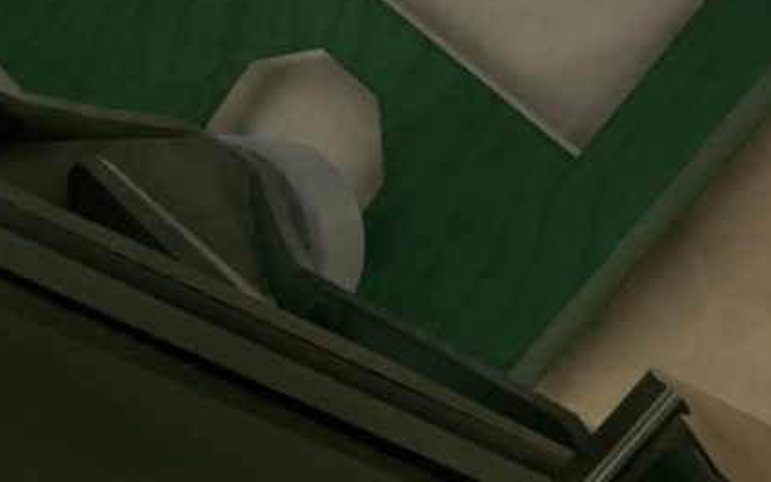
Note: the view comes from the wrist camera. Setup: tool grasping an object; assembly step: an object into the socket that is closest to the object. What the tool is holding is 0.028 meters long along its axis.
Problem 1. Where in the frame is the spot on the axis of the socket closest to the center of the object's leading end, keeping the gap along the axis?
(214, 138)

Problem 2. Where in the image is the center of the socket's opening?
(287, 152)

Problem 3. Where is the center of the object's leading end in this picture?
(275, 240)

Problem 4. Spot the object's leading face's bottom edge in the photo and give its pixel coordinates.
(265, 343)

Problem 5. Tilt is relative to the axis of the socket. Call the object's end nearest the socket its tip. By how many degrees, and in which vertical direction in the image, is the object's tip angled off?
4.7° up

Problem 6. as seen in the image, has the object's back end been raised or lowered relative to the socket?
it's been lowered.

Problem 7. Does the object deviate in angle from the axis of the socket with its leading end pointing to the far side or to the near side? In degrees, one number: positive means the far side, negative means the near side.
1.6

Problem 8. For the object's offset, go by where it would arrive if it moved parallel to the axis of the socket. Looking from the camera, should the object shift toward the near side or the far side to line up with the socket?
Far side

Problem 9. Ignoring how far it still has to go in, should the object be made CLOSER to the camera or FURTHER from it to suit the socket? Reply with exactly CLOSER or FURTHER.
FURTHER

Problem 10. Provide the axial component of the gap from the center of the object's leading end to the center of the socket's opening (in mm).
18

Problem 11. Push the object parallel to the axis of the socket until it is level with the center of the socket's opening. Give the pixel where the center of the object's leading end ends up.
(345, 245)

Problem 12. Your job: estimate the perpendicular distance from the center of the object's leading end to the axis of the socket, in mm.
16
